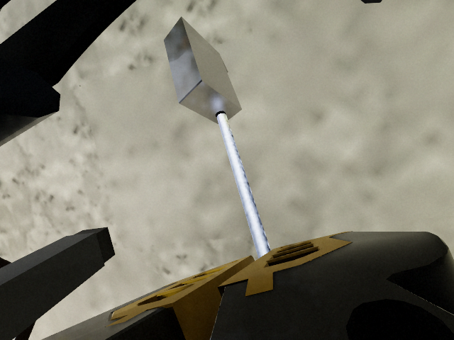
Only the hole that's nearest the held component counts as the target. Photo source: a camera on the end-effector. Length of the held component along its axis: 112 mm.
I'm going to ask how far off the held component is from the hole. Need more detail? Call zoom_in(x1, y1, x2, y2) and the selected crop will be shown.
zoom_in(170, 70, 270, 170)
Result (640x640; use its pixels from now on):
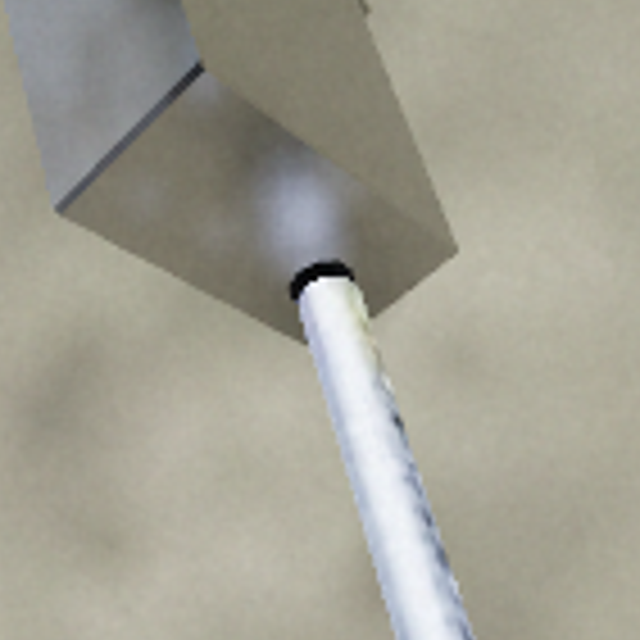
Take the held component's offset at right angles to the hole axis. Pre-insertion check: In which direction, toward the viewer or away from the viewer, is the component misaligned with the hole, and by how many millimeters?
Toward the viewer, 4.1 mm
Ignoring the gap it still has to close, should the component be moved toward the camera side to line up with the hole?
No
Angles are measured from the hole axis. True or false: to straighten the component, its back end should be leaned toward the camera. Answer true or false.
false
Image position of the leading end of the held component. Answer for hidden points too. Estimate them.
(327, 295)
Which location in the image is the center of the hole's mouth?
(321, 285)
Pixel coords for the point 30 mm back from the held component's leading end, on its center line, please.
(407, 549)
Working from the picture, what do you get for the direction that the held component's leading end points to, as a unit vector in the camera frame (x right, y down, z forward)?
[-0.24, -0.86, 0.45]
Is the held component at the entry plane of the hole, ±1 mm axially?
No
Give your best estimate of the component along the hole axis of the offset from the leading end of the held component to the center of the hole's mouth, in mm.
4.8 mm
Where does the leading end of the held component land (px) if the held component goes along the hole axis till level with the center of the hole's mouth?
(314, 258)
